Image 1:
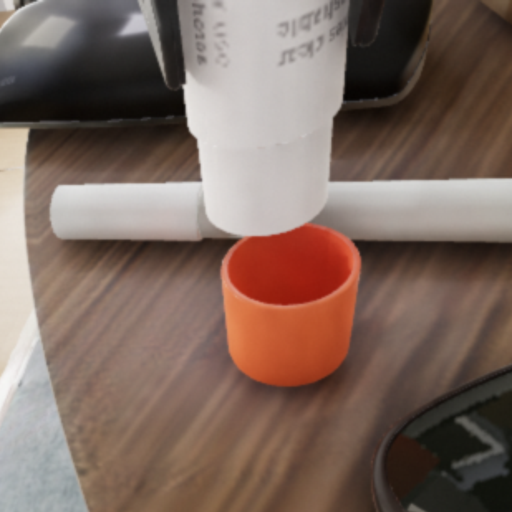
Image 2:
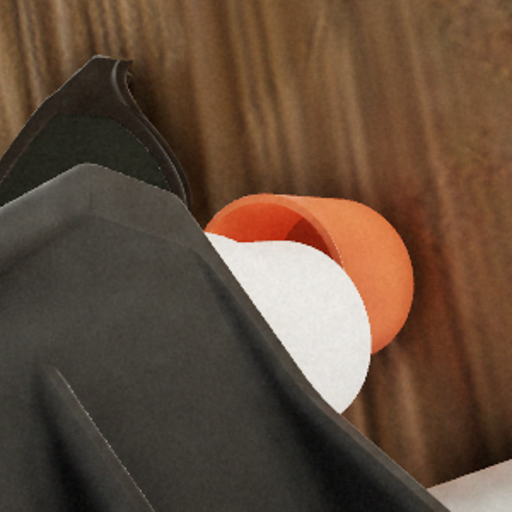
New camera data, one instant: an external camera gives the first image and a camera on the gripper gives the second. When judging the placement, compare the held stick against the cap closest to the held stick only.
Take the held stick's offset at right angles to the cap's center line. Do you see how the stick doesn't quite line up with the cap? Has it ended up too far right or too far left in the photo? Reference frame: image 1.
It's ended up too far left.
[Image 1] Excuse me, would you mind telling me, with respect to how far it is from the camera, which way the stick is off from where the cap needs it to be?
Too far from the camera
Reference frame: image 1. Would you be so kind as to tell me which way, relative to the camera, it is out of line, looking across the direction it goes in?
Away from the camera
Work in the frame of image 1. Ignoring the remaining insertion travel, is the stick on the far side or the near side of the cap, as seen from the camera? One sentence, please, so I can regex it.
It is on the far side.
